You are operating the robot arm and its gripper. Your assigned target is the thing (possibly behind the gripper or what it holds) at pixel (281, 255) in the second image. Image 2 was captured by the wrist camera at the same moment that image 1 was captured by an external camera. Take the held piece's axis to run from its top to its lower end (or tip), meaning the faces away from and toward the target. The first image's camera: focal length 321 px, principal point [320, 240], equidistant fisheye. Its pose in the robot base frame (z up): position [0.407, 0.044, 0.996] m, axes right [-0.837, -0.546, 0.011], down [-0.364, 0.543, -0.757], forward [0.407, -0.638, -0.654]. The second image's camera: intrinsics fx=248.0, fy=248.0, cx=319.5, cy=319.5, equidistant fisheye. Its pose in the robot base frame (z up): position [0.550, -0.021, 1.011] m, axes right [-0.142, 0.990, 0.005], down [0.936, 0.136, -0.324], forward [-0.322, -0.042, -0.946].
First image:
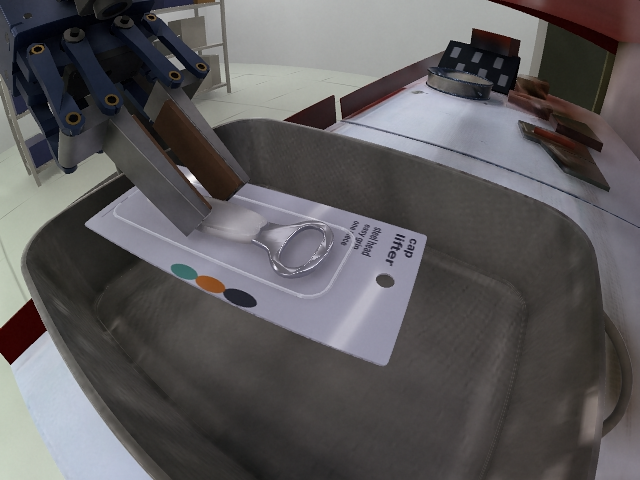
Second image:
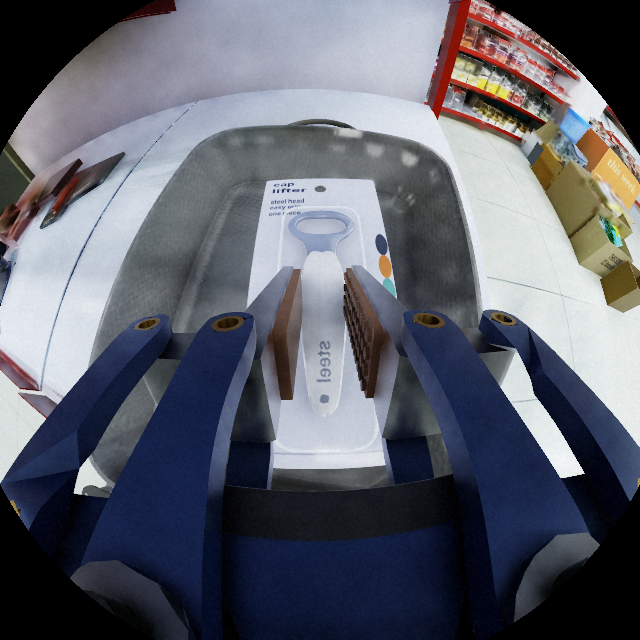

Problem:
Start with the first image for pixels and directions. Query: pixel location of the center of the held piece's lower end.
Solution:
[234, 229]
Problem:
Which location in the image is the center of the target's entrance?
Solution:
[303, 232]
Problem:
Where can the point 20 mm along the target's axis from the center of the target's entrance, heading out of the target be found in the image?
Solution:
[302, 197]
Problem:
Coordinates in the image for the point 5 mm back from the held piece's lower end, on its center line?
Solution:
[233, 221]
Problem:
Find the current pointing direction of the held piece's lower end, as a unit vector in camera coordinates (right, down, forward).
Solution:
[-0.04, 0.75, 0.66]
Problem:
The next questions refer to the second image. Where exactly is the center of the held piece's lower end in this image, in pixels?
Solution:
[322, 285]
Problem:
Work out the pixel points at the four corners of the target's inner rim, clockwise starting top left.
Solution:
[210, 132], [440, 148], [452, 548], [80, 459]
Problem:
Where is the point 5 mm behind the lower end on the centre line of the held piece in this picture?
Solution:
[322, 280]
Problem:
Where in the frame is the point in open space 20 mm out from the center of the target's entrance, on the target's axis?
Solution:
[276, 232]
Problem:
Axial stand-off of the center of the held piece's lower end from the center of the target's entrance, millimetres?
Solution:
9 mm
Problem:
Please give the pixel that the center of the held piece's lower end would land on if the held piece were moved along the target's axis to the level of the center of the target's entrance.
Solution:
[322, 294]
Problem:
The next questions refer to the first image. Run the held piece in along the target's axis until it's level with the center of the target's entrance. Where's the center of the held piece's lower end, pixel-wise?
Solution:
[237, 245]
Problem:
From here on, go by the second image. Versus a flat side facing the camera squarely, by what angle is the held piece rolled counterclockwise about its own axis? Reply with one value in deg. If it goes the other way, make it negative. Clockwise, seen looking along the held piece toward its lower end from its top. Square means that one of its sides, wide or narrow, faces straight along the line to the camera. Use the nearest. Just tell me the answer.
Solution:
2
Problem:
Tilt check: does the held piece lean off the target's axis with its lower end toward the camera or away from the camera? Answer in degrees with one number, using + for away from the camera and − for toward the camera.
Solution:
-2
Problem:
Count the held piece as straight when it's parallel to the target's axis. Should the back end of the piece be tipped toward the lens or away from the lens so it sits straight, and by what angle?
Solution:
Toward the lens, 2°
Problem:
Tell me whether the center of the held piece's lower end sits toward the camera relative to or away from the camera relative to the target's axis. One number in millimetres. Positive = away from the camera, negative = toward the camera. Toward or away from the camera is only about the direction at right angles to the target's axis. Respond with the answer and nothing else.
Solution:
-27
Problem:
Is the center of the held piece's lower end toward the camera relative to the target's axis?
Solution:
Yes
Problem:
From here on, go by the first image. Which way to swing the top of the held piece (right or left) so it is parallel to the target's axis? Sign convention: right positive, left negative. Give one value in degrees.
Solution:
-1
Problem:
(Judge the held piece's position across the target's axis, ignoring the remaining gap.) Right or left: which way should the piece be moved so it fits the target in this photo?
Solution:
right
